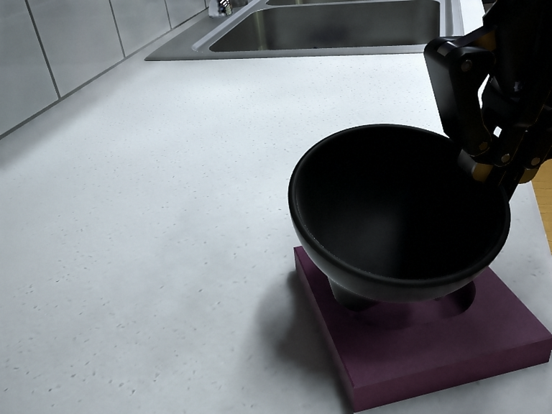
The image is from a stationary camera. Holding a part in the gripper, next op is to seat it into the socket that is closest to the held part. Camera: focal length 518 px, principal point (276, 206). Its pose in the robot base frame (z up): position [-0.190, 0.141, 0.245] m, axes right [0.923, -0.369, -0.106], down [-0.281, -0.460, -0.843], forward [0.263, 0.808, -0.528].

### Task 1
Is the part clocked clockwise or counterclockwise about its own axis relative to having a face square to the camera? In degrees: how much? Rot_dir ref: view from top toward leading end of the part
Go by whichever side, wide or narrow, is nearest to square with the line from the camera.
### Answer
27° counterclockwise
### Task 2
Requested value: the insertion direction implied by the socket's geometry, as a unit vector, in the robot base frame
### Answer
[0.00, 0.00, -1.00]
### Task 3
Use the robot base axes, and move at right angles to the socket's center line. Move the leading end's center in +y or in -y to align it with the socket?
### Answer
-y
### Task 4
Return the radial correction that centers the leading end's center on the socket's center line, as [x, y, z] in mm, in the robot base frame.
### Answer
[6.9, -10.0, 0.0]
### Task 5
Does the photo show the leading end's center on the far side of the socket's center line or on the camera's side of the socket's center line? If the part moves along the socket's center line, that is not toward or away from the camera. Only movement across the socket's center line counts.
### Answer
far side
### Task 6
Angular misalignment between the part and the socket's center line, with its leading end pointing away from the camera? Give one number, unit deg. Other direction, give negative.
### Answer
16
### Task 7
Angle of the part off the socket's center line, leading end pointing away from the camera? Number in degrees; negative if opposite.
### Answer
16
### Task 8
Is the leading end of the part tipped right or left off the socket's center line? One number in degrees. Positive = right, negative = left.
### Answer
-8
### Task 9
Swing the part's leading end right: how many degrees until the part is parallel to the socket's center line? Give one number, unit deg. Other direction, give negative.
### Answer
8
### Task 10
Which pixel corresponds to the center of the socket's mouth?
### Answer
(398, 278)
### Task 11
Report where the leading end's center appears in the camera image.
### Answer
(381, 258)
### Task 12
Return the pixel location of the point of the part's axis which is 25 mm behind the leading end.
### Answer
(387, 234)
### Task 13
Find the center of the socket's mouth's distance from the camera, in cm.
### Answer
34.8 cm
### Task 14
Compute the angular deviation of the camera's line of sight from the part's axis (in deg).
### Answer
37
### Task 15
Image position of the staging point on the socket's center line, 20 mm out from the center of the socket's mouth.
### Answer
(399, 253)
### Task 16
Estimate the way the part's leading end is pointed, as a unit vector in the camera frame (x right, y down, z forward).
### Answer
[0.01, 0.66, 0.75]
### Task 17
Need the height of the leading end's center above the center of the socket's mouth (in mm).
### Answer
12.0
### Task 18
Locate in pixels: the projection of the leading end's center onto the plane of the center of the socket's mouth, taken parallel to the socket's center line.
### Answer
(381, 272)
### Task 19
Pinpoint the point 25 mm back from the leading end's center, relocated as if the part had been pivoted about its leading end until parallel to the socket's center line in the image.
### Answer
(381, 226)
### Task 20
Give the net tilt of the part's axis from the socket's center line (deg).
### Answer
18
